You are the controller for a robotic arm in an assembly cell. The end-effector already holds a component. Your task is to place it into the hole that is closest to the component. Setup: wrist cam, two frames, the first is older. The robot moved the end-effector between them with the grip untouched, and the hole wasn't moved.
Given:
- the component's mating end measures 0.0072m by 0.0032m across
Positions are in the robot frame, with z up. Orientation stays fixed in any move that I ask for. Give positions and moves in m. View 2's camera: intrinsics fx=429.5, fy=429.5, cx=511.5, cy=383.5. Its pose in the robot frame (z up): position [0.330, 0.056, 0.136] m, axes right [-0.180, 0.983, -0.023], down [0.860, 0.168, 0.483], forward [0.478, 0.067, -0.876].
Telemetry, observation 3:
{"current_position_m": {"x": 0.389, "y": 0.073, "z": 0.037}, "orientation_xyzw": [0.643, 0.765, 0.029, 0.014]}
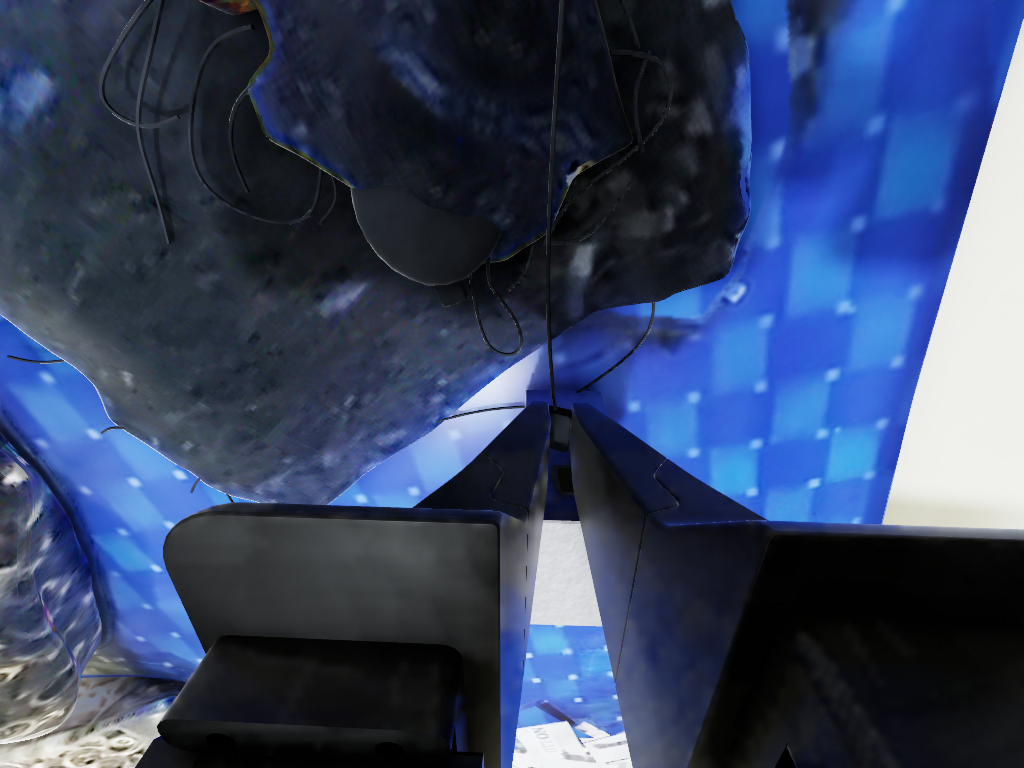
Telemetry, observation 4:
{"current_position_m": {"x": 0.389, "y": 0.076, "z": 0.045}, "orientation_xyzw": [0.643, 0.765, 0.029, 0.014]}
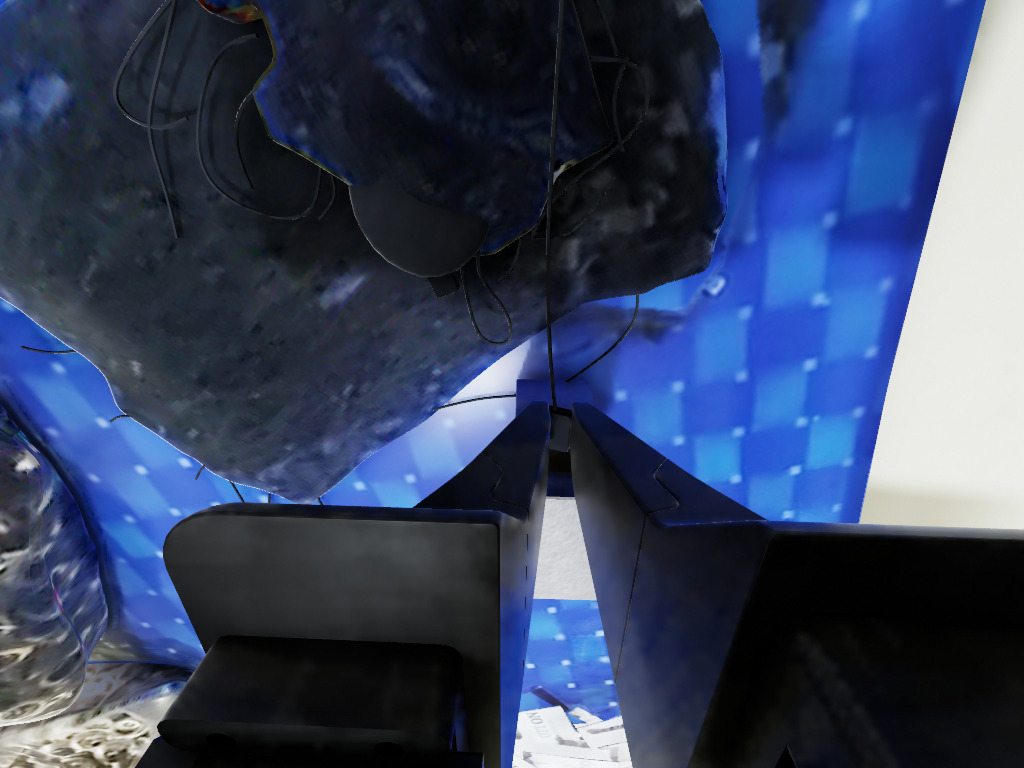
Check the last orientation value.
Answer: [0.643, 0.765, 0.029, 0.014]
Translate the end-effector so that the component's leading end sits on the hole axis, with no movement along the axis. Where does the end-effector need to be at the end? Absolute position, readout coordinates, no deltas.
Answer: {"x": 0.388, "y": 0.080, "z": 0.044}
